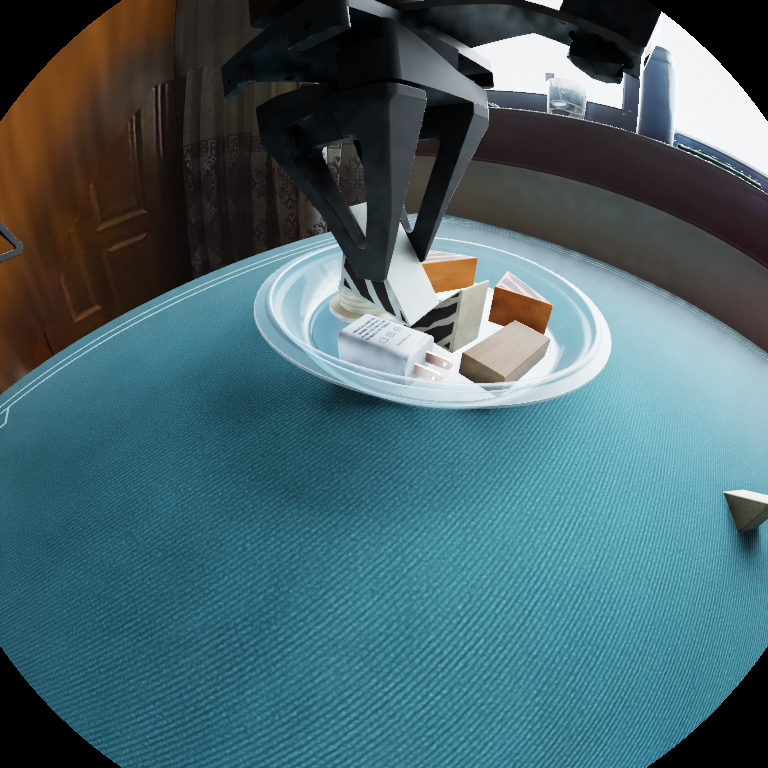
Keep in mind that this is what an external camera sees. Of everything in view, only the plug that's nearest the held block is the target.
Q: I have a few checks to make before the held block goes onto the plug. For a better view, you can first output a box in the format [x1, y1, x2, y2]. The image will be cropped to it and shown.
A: [330, 180, 540, 390]
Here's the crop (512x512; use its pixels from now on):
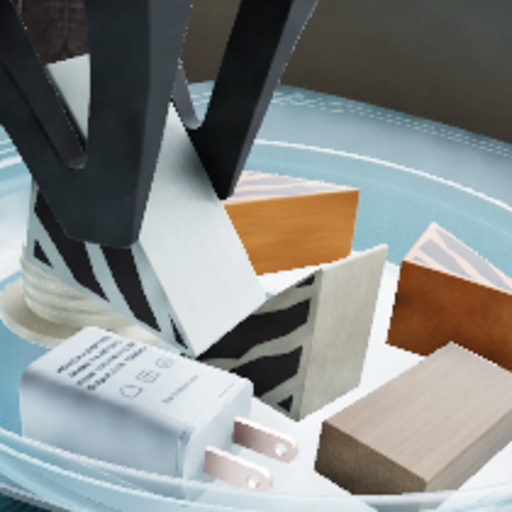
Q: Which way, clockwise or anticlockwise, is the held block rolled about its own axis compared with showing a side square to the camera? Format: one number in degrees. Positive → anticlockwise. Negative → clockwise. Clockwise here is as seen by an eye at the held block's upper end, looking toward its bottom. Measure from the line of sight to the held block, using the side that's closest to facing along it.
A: -29
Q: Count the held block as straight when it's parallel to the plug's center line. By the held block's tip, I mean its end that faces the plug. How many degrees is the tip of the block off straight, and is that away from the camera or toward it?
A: 10°, away from the camera
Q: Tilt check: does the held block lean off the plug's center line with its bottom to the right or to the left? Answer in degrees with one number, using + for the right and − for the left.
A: -9
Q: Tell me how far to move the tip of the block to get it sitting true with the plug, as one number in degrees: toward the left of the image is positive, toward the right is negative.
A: -9°
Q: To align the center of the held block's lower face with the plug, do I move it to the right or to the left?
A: Left
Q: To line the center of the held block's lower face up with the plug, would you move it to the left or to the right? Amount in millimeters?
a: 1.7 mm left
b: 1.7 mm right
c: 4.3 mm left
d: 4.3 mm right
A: a
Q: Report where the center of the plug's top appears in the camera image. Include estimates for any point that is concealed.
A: (136, 371)
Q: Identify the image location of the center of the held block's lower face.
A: (146, 280)
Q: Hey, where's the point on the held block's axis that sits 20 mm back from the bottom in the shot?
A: (164, 193)
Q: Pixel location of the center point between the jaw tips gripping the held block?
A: (154, 217)
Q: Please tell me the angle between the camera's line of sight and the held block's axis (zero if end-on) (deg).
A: 56°
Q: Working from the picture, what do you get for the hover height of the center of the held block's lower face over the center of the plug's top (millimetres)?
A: 21.4 mm
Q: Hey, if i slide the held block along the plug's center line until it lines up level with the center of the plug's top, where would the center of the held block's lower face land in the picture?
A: (144, 370)
